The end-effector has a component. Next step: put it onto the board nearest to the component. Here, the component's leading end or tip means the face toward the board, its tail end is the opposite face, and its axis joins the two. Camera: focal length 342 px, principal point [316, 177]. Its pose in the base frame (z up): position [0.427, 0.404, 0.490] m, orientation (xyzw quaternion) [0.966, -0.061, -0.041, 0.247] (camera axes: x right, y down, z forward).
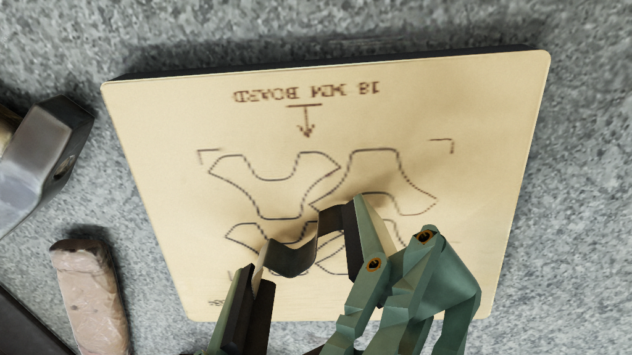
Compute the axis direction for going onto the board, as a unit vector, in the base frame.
[0.00, 0.00, -1.00]
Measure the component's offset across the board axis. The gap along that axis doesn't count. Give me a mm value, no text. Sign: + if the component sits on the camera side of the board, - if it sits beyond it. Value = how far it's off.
-8.1
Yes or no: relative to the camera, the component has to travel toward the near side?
Yes
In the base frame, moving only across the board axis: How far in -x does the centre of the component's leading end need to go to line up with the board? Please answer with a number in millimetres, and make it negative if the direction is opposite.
-14.1
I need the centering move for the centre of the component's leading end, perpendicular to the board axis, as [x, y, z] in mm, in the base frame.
[14.1, 5.2, 0.0]
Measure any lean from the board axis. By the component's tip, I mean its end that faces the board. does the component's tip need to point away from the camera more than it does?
no
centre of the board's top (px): [325, 220]
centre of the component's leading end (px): [301, 233]
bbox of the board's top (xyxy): [95, 47, 555, 323]
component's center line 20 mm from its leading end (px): [297, 256]
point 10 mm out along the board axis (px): [324, 231]
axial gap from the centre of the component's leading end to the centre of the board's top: 3.8 mm
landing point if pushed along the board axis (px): [301, 229]
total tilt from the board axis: 3.3 degrees
